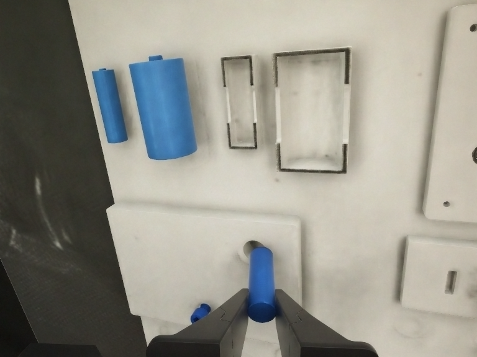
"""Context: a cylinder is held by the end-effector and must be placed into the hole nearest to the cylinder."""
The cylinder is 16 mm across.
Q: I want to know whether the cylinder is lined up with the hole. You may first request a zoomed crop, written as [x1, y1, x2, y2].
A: [180, 220, 300, 340]
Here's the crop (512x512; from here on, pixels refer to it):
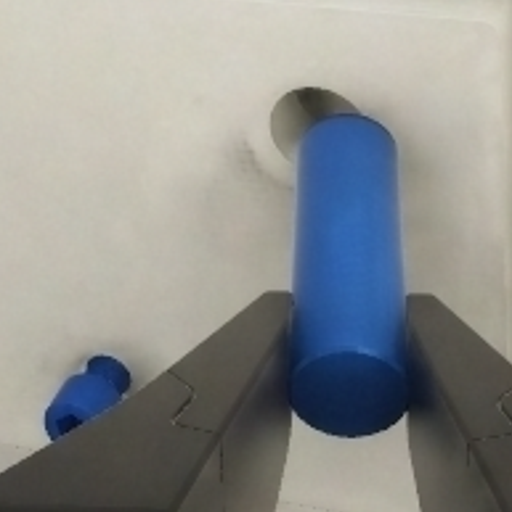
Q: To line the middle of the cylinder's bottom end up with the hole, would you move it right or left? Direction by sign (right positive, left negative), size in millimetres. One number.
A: -5.4
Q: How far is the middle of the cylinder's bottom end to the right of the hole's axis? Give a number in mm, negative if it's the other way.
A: 5.4
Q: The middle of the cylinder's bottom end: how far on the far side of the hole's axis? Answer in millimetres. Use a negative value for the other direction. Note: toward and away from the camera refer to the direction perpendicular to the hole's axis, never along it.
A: -2.4
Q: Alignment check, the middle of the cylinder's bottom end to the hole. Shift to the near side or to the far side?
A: Far side
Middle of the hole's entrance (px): (319, 133)
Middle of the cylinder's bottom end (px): (347, 152)
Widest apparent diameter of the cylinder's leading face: 101 px
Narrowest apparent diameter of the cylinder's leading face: 81 px
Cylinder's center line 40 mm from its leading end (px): (348, 340)
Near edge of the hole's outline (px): (337, 94)
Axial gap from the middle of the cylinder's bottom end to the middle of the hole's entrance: 4.3 mm
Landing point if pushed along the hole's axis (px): (354, 137)
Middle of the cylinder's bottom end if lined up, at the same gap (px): (311, 148)
